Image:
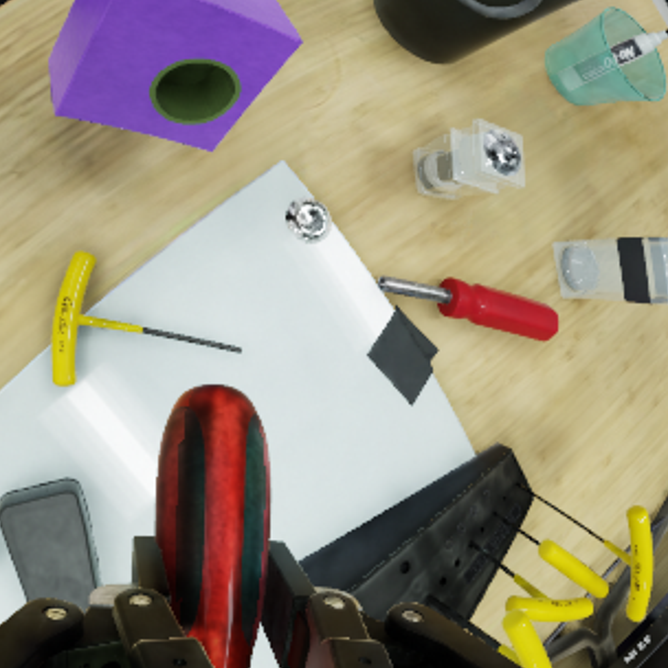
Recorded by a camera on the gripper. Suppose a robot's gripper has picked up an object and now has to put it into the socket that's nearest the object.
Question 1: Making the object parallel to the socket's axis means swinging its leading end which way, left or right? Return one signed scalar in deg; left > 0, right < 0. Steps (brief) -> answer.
Leading end at [214, 390]
50 mm back along its center line: [211, 553]
If it were straight, that would be at [241, 552]
The difference has a component of 28.7 px left
At about 3.49 px/mm, that's 28.7 / 3.49 = 8.2 mm
Its tail end leans asin(8.2 / 50) = 9° that way, so its leading end points right
Final answer: 9
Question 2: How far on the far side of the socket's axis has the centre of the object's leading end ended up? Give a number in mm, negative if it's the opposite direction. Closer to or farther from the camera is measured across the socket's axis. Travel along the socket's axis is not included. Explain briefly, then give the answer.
Leading end at [214, 390], socket at [195, 92]
Gap along the axis ≈ 158.5 mm
Pushed straight in, it lands at [141, 79]
Its miss has a component of 25.3 px toward the camera
Scale that way ≈ 1.65 px/mm
Offset = 25.3 / 1.65 = 15.3 mm
Final answer: -15.3
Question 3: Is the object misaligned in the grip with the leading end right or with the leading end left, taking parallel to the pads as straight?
Right
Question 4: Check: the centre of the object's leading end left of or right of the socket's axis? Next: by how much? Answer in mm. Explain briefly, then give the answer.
Leading end at [214, 390], socket at [195, 92]
Gap along the axis ≈ 158.5 mm
Pushed straight in, it lands at [141, 79]
Its miss has a component of 47.3 px left
Scale that way ≈ 2.27 px/mm
Offset = 47.3 / 2.27 = 20.8 mm
Final answer: Left, 20.8 mm
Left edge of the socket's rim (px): [156, 101]
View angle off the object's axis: 66 deg
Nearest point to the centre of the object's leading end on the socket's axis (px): [282, 397]
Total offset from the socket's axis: 25.9 mm
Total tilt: 10 deg
